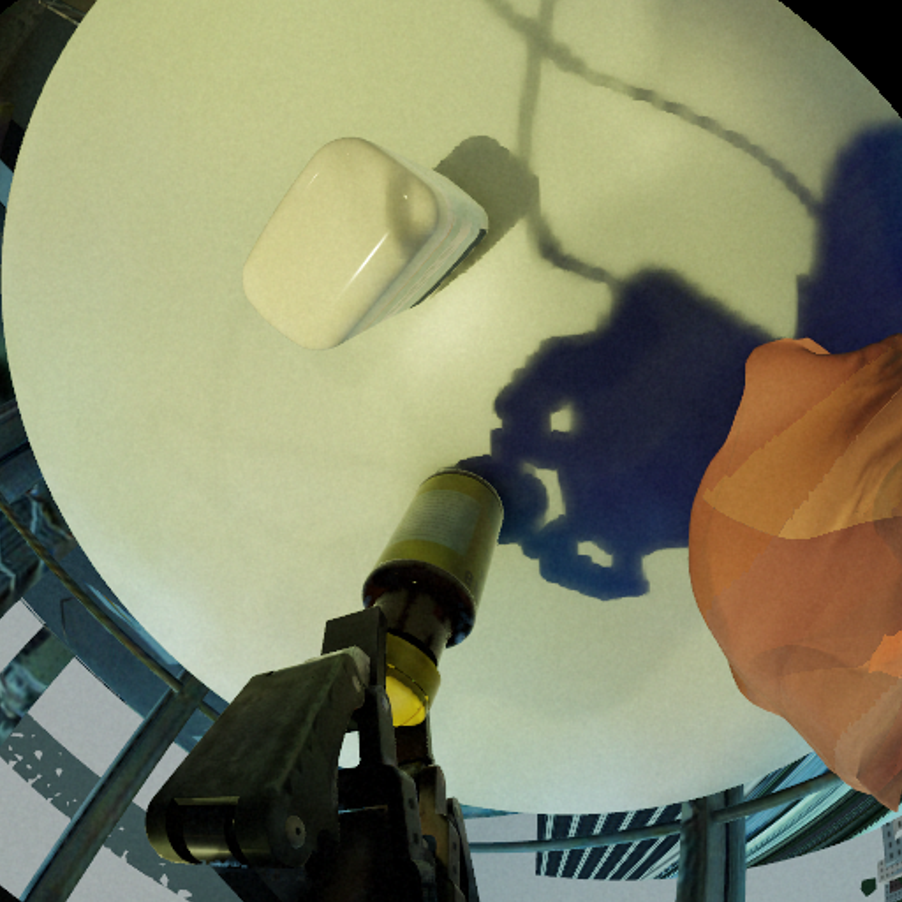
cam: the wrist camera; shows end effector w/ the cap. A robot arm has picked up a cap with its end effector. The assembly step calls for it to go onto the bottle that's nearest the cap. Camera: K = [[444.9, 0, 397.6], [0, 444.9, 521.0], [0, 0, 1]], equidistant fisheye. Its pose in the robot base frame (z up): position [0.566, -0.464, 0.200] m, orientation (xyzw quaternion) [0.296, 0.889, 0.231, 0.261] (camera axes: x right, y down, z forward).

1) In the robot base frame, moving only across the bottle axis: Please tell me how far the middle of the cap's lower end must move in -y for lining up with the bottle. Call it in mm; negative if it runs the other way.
1.0
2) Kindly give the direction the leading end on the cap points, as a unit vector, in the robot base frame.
[-0.10, 0.04, -0.99]
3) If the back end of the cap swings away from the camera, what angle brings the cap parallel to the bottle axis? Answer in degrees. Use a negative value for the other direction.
-3.8
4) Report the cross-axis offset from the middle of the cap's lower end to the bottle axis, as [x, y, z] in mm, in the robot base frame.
[-1.7, -1.0, 0.0]
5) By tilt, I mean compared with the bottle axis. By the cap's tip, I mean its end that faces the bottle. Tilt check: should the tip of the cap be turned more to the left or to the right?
left
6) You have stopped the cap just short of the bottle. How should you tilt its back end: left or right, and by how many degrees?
Right, 5.1°
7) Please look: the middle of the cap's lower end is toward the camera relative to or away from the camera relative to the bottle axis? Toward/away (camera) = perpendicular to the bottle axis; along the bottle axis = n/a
away
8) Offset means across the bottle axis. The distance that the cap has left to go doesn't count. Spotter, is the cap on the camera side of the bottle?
No
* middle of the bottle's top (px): [396, 655]
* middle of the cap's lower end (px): [392, 664]
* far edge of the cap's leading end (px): [383, 685]
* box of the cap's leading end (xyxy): [347, 629, 441, 695]
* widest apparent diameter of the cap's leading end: 104 px
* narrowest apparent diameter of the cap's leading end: 49 px
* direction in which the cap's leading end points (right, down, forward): [0.42, -0.58, 0.70]
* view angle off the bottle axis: 56.4°
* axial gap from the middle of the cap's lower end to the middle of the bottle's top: 3.2 mm
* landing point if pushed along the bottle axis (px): [395, 658]
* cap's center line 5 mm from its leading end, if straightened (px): [388, 674]
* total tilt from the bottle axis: 6.4°
